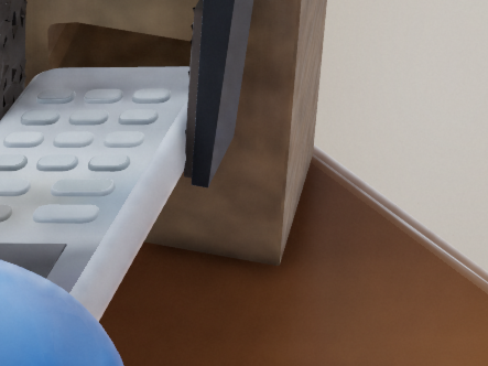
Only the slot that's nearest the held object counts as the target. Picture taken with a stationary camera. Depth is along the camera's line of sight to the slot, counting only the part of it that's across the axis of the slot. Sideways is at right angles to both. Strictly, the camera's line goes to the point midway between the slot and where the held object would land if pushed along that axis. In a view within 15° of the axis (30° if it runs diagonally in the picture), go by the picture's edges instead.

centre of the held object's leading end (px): (130, 89)
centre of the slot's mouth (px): (142, 65)
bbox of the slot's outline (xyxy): [47, 22, 238, 107]
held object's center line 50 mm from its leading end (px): (73, 174)
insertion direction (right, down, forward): [0.19, -0.58, 0.79]
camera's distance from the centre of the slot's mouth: 49.0 cm
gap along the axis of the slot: 10 mm
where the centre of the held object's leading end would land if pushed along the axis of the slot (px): (140, 65)
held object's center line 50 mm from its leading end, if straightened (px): (74, 213)
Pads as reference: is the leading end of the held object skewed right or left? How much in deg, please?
left, 1 deg
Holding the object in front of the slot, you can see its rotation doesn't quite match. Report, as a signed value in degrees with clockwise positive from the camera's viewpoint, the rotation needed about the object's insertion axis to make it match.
+11 degrees
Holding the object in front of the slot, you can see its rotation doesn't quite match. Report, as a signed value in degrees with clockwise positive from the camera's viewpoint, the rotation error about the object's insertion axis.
-11 degrees
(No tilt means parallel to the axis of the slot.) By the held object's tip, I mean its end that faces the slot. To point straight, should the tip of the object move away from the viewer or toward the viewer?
toward
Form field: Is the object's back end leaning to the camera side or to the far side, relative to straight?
The back end leans 11° to the camera side.
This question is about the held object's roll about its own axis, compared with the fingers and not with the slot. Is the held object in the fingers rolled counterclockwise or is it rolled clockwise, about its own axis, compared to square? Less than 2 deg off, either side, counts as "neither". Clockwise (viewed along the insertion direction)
counterclockwise
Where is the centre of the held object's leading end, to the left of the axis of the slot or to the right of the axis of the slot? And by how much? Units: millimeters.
0 mm
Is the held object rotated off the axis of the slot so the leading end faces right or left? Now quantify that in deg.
right, 4 deg
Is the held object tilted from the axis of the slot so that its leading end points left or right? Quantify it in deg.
right, 4 deg
